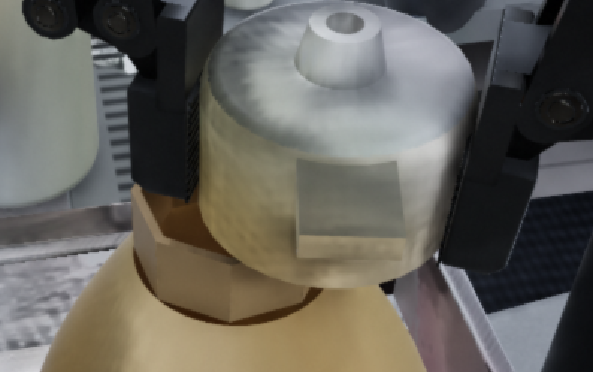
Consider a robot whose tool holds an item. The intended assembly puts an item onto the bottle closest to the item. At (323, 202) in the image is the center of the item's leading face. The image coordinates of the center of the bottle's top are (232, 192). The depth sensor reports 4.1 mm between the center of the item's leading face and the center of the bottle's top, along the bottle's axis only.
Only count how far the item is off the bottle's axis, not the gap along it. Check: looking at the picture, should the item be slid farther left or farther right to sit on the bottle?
Farther left

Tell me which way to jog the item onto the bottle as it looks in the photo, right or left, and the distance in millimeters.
Left, 14 millimeters

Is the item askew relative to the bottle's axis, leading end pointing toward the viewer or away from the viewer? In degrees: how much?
1° toward

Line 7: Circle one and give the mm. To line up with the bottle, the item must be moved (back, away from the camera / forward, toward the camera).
Back, away from the camera, 5 mm
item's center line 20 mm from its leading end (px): (336, 91)
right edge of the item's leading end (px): (451, 211)
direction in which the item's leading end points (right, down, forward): [0.02, 0.73, 0.69]
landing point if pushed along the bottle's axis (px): (321, 222)
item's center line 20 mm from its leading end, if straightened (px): (335, 92)
